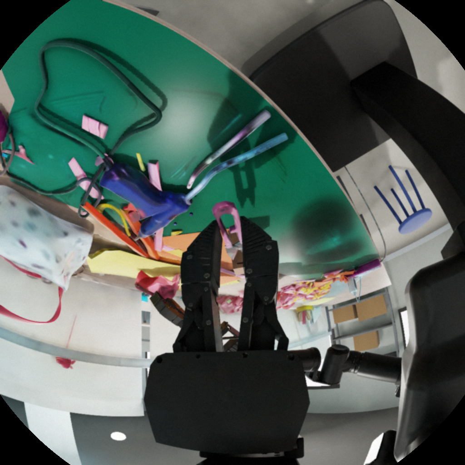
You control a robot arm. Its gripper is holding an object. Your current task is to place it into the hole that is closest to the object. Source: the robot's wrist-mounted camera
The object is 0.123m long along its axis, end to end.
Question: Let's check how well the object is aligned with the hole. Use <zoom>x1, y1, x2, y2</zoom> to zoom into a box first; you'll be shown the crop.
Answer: <zoom>210, 210, 310, 310</zoom>
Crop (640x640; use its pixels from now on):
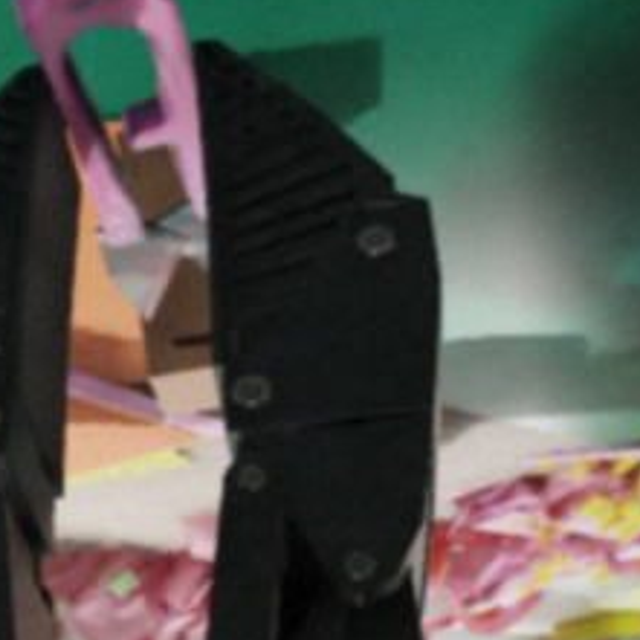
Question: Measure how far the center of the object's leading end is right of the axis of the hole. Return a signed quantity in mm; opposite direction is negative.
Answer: -6.8
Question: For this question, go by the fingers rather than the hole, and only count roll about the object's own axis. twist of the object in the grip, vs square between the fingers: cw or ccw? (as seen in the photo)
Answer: ccw
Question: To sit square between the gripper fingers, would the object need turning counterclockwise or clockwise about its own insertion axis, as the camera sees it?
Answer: Clockwise
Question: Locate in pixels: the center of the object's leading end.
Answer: (189, 304)
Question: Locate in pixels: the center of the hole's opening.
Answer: (229, 336)
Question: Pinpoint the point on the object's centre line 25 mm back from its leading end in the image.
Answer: (172, 257)
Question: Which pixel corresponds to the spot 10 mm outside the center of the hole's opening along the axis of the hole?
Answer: (225, 320)
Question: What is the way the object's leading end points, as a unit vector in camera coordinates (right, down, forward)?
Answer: [0.17, 0.50, 0.85]
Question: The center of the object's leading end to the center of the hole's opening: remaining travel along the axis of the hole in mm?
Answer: 25.9 mm
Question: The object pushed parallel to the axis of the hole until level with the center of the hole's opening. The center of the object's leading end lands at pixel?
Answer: (202, 345)
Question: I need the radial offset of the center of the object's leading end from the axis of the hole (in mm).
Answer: 6.8
